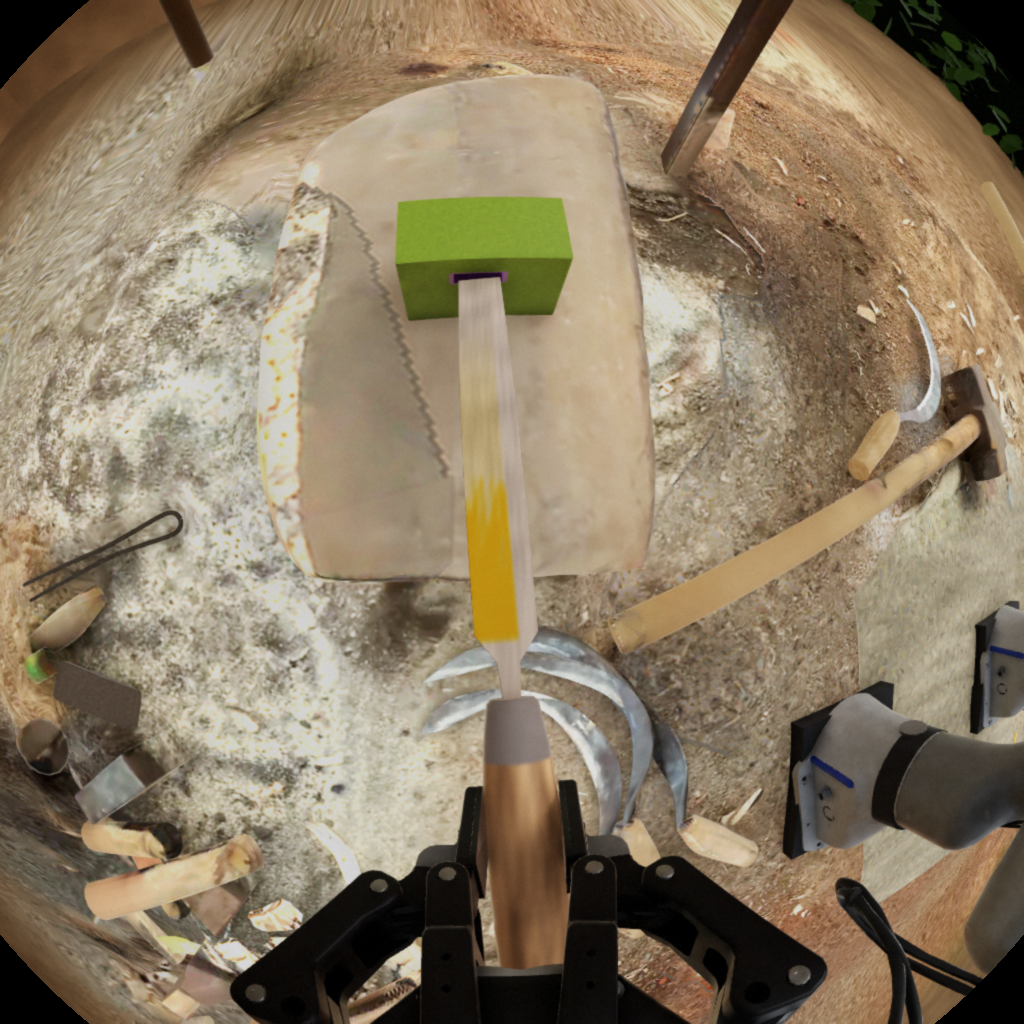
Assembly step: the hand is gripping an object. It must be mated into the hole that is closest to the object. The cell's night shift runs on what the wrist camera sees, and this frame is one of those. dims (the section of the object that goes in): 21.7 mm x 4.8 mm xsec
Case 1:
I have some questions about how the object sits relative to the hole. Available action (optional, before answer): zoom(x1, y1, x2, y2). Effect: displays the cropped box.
zoom(330, 230, 550, 450)
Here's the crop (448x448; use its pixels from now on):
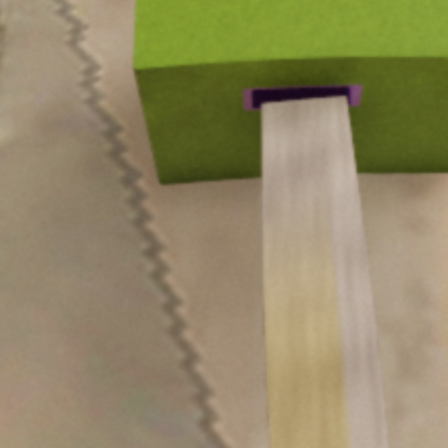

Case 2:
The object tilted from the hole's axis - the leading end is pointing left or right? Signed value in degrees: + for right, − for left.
0

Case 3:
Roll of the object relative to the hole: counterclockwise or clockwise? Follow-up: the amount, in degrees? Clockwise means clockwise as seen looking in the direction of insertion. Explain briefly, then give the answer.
Across its leading end, its midline runs from [262, 109] to [346, 102]
Matched to the hole, that would run from [261, 106] to [346, 104]
So it's rolled about 5° counterclockwise
So: 5° counterclockwise

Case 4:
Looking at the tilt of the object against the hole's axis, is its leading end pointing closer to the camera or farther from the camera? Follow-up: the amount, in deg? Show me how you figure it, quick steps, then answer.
If it were straight, the object would be seen about 55° from end-on
It's seen about 42° from end-on
Its tail end leans 55 - 42 = 13° closer to the camera, so its leading end points farther from the camera
So: 13° farther

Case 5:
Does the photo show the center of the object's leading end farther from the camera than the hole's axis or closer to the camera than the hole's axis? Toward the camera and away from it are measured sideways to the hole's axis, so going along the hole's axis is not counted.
Closer

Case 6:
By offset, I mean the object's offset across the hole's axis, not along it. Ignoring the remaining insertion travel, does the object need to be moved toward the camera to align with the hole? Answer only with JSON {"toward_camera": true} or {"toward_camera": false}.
{"toward_camera": false}
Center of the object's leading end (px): [304, 105]
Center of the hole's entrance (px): [302, 97]
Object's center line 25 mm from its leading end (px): [309, 175]
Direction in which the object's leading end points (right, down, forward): [-0.08, -0.94, 0.33]
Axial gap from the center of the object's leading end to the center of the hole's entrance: 5.5 mm
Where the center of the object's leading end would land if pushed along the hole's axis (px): [303, 88]
